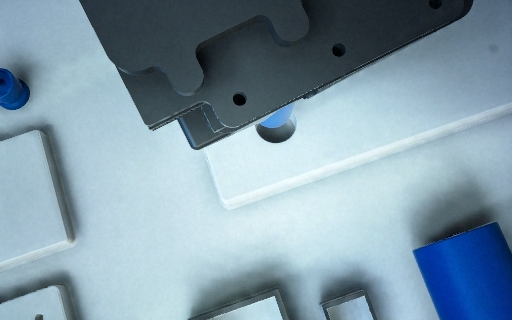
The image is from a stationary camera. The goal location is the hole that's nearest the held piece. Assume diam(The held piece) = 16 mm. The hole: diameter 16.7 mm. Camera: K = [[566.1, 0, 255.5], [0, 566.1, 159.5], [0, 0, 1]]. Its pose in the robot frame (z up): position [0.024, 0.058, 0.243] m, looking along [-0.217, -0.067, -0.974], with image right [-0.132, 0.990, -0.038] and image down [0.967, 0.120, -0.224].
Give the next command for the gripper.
Tilt the held piece's rear end 2.9° to the left and 5.2° away from the viewer, pivoting on its bottom. Shift the held piece 1.4 mm to the right and 3.7 mm toward the viewer. Then slide it straight in.
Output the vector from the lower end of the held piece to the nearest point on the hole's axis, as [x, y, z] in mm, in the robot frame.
[3.4, 1.9, 0.0]
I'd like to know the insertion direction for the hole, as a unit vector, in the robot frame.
[0.00, 0.00, -1.00]
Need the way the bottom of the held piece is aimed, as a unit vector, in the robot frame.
[-0.08, -0.06, -0.99]
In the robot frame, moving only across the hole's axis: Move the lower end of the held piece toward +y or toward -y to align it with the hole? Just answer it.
+y
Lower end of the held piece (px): x=271, y=108
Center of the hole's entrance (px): x=275, y=122
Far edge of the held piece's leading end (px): x=271, y=88
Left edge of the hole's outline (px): x=255, y=123
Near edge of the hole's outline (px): x=276, y=142
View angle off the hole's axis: 16.7°
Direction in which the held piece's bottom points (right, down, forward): [-0.01, 0.14, 0.99]
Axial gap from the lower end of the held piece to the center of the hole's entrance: 8.0 mm
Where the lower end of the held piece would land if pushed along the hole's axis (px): x=272, y=114
